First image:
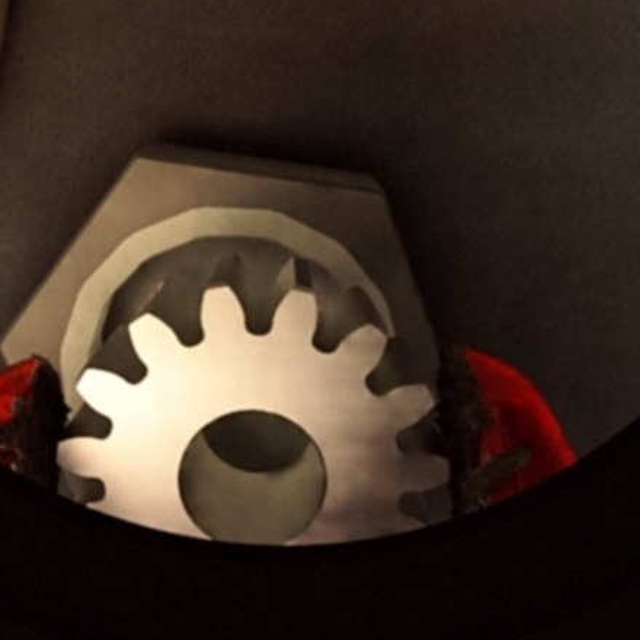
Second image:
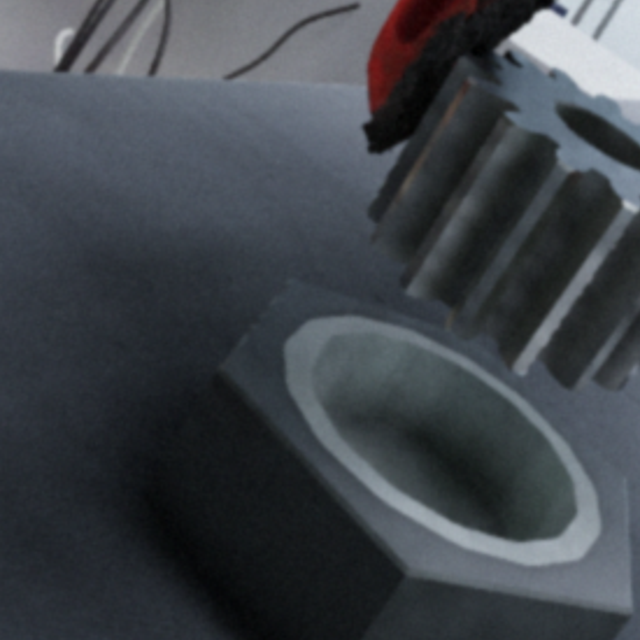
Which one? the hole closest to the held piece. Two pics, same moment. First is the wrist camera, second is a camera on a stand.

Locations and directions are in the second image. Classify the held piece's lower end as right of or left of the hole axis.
left
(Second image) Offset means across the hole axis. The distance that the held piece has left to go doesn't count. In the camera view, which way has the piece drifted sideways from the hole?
To the left
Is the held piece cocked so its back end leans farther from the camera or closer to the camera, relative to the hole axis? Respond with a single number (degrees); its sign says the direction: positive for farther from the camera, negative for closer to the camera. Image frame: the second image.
-4
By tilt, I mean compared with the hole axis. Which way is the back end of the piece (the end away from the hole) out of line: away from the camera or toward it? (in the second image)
Toward it
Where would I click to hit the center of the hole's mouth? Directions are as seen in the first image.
(231, 378)
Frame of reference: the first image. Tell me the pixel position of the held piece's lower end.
(258, 416)
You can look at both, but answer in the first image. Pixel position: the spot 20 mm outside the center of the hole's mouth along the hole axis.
(227, 423)
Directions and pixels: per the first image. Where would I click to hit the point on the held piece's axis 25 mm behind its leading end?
(252, 480)
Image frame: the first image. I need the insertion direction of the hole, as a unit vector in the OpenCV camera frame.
[-0.01, -0.33, 0.94]
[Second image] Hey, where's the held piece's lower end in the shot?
(504, 287)
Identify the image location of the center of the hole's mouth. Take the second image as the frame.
(447, 429)
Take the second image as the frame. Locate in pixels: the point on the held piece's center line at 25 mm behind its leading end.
(604, 137)
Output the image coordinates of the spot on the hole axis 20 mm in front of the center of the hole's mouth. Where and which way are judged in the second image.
(521, 318)
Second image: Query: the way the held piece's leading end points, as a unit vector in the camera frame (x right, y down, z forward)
[-0.51, 0.79, 0.34]
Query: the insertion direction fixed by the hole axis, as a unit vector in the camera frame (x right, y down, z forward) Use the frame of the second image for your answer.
[-0.52, 0.81, 0.28]
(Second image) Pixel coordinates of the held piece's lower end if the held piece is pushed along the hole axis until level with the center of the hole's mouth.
(420, 413)
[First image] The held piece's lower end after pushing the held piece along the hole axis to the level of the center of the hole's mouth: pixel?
(258, 366)
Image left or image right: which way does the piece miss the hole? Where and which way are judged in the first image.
Image right
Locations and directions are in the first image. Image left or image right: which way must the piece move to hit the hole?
Image left
